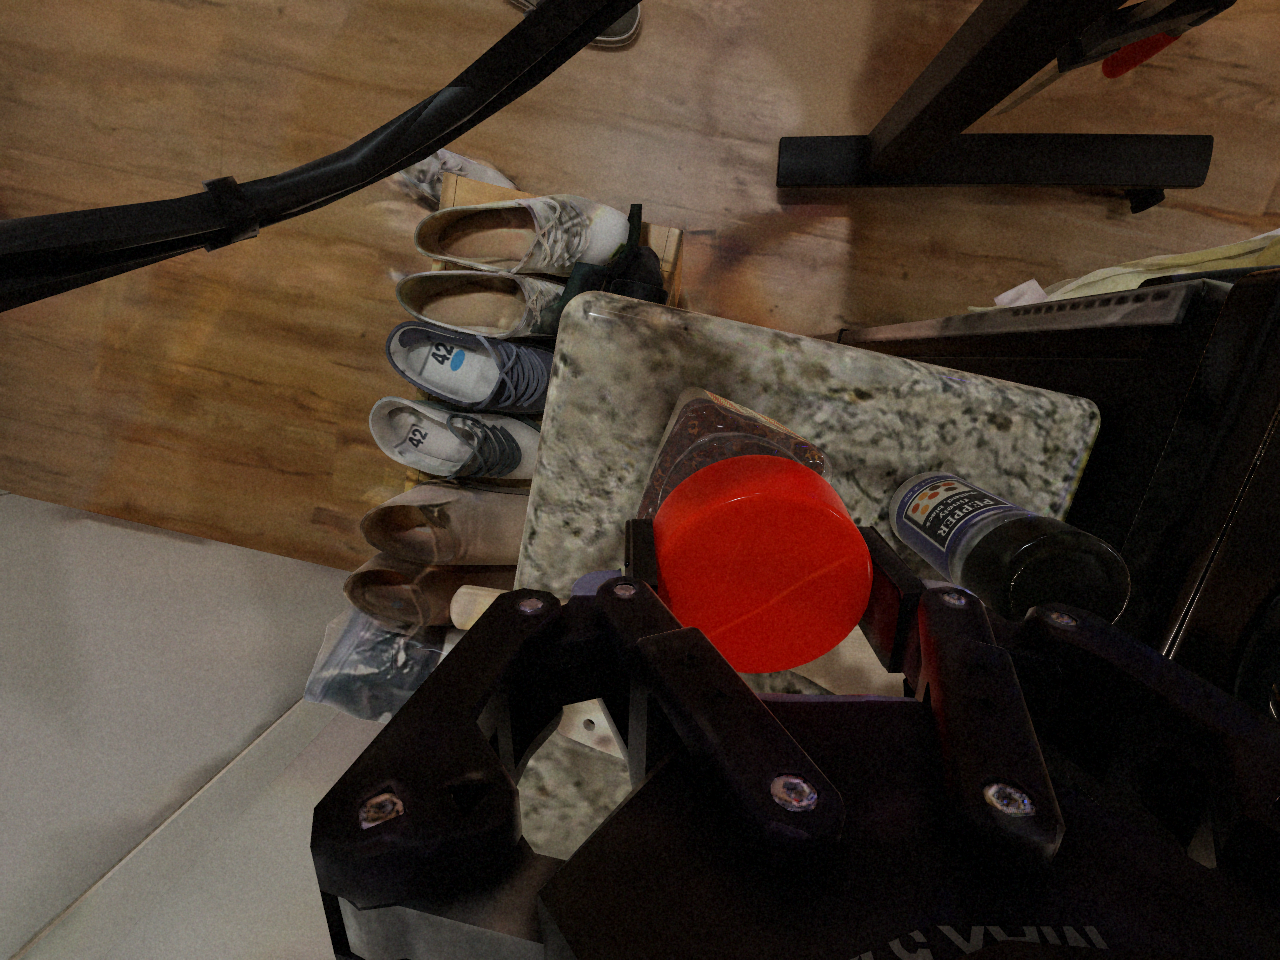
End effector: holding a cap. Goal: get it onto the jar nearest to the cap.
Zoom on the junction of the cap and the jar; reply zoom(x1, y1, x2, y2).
zoom(650, 400, 940, 690)
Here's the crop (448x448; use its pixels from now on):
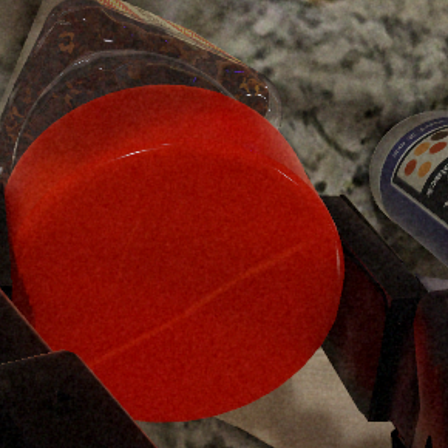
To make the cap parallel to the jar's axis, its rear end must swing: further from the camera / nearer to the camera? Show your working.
If it were straight, the cap would be seen about 19° from end-on
It's seen about 33° from end-on
Its rear end leans 33 - 19 = 14° further from the camera, so its leading end points nearer to the camera
So: Nearer
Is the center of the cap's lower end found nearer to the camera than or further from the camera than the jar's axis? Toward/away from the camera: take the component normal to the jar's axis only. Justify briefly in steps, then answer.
Leading end at [151, 224], jar at [142, 200]
Gap along the axis ≈ 8.4 mm
Pushed straight on, it lands at [146, 211]
Its miss has a component of 11.5 px further from the camera
Scale that way ≈ 5.05 px/mm
Offset = 11.5 / 5.05 = 2.3 mm
So: Further
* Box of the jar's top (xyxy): [12, 69, 278, 323]
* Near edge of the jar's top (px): [101, 75]
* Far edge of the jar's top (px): [182, 318]
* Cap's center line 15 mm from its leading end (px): [164, 272]
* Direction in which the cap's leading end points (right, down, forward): [0.01, -0.43, 0.90]
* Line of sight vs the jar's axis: 17°
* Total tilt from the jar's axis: 14°
